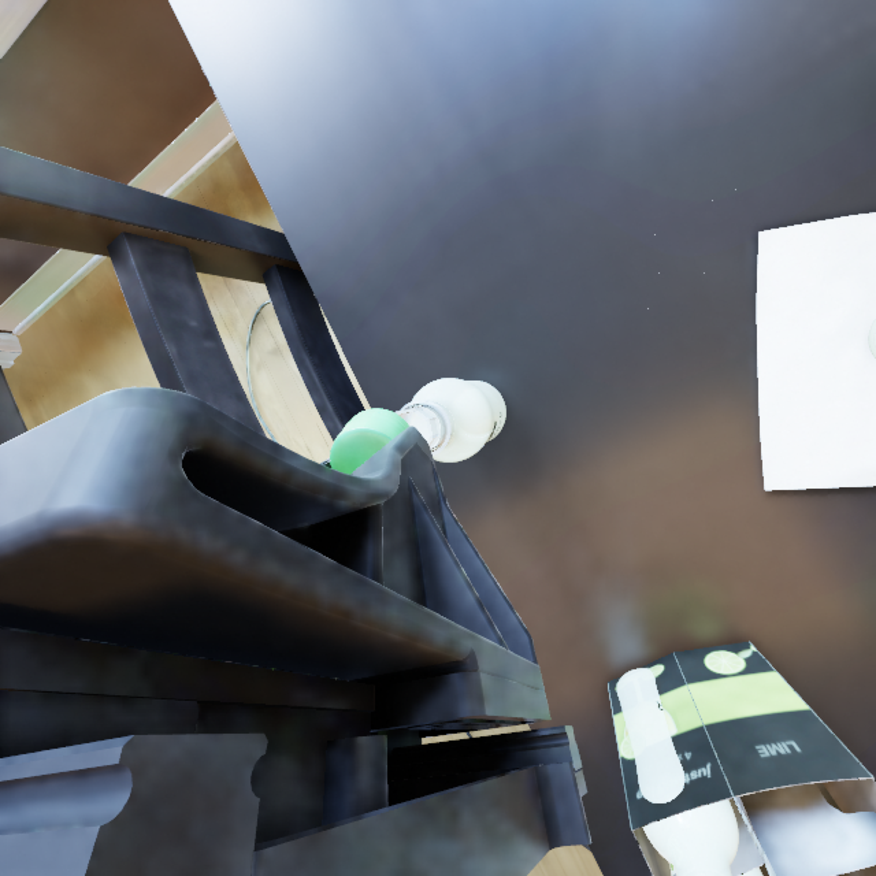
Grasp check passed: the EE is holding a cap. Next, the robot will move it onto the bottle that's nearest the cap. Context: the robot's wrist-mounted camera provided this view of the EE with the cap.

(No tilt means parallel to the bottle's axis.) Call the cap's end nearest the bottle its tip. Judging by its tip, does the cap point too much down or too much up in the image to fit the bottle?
up

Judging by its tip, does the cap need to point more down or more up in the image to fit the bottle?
down

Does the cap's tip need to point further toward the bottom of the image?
Yes

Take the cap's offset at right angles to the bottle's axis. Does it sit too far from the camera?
Yes.
